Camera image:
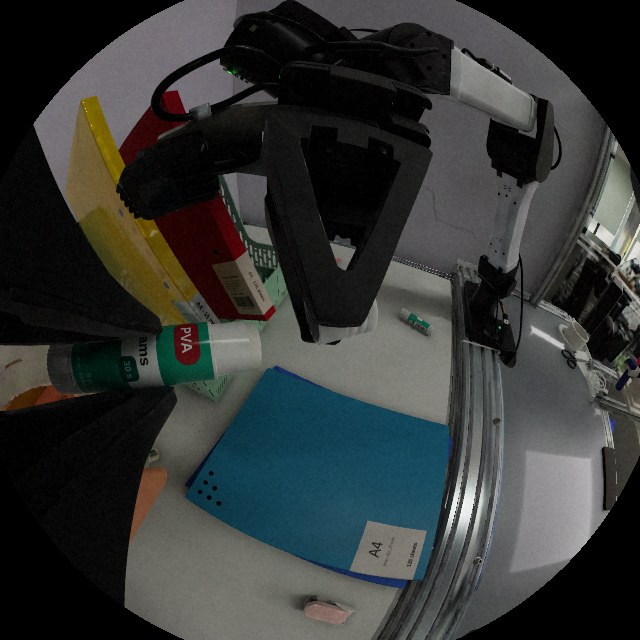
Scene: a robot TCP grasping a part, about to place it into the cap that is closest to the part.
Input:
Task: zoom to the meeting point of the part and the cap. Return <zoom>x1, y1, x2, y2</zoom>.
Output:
<zoom>50, 170, 330, 450</zoom>
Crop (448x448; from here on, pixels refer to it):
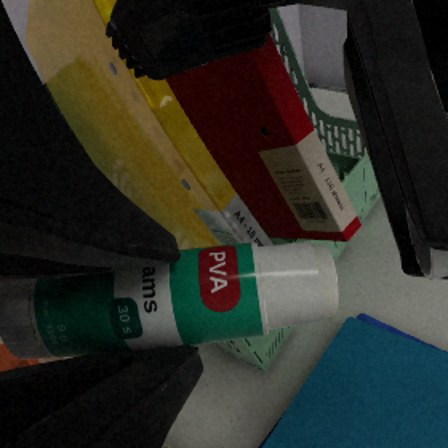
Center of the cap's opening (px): (418, 234)
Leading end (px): (330, 279)
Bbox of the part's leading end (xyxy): [322, 243, 340, 315]
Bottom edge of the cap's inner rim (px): (428, 276)
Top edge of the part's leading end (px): (325, 243)
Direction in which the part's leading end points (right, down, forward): [0.88, -0.10, 0.47]
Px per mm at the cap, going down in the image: 4.8
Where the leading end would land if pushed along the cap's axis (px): (418, 258)
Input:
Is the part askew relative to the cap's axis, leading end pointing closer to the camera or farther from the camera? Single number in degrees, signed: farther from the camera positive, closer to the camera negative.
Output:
15
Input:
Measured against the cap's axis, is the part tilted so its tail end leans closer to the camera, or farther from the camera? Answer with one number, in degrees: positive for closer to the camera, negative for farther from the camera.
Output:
15
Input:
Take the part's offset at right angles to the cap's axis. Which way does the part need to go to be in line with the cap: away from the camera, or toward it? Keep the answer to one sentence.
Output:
It needs to go toward the camera.
